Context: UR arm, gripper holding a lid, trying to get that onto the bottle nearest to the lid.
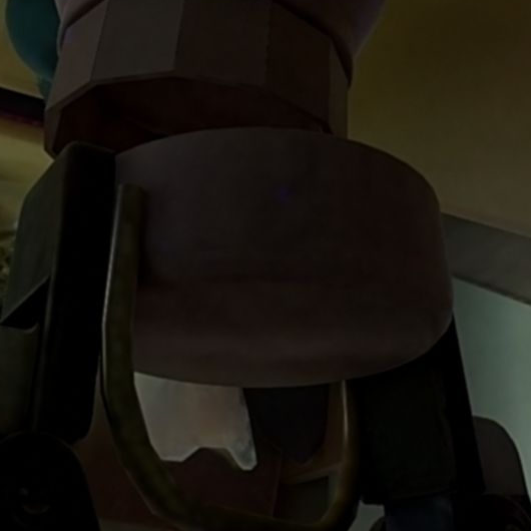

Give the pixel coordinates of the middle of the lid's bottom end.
(254, 218)

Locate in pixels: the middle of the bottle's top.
(192, 157)

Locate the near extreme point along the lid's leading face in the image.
(271, 124)

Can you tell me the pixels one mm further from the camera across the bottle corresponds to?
2.7

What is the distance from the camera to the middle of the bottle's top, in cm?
14.3 cm

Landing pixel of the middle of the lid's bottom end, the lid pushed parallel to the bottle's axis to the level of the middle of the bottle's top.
(258, 160)

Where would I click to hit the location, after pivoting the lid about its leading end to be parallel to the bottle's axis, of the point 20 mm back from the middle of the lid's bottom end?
(244, 343)

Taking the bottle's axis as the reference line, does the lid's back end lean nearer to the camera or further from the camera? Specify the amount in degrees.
1° nearer

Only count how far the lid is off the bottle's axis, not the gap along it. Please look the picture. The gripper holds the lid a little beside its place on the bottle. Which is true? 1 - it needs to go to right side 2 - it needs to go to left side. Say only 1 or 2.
2

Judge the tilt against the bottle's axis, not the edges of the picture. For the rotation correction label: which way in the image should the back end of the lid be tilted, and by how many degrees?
Left, 5°

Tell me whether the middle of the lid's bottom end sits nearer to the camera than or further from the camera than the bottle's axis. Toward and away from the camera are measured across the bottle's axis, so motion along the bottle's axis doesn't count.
nearer

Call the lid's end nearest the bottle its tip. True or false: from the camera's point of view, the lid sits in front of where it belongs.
True
